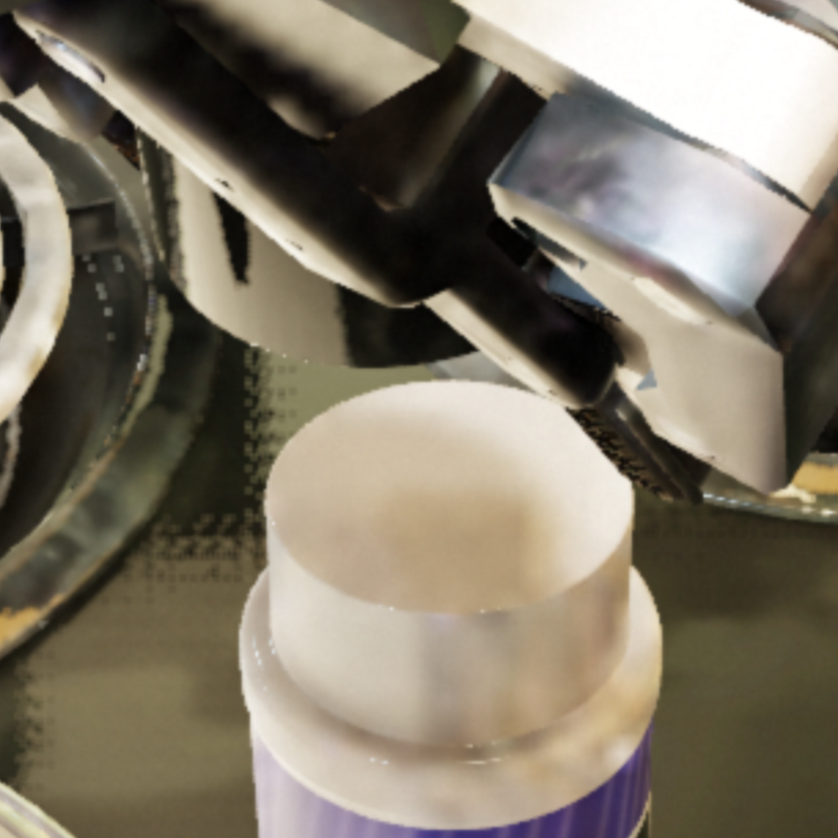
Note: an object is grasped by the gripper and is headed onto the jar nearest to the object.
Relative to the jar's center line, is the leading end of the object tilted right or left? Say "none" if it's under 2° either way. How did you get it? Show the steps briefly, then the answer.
Leading end at [389, 194]
10 mm back along its center line: [381, 113]
If it were straight, that would be at [387, 100]
The difference has a component of 6.7 px left
At about 11.16 px/mm, that's 6.7 / 11.16 = 0.6 mm
Its back end leans asin(0.6 / 10) = 3° that way, so its leading end points right
Final answer: Right
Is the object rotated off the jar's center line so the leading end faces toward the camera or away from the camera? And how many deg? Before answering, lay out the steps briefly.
If it were straight, the object would be seen about 57° from end-on
It's seen about 47° from end-on
Its back end leans 57 - 47 = 10° toward the camera, so its leading end points away from the camera
Final answer: 10° away
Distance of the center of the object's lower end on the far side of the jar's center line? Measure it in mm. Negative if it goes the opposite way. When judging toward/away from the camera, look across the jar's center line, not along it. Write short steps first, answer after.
Leading end at [389, 194], jar at [449, 489]
Gap along the axis ≈ 44.1 mm
Pushed straight on, it lands at [397, 561]
Its miss has a component of 71.2 px toward the camera
Scale that way ≈ 6.25 px/mm
Offset = 71.2 / 6.25 = 11.4 mm
Final answer: -11.4
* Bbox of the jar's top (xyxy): [265, 379, 633, 609]
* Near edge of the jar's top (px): [452, 612]
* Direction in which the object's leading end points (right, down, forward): [0.09, 0.68, 0.73]
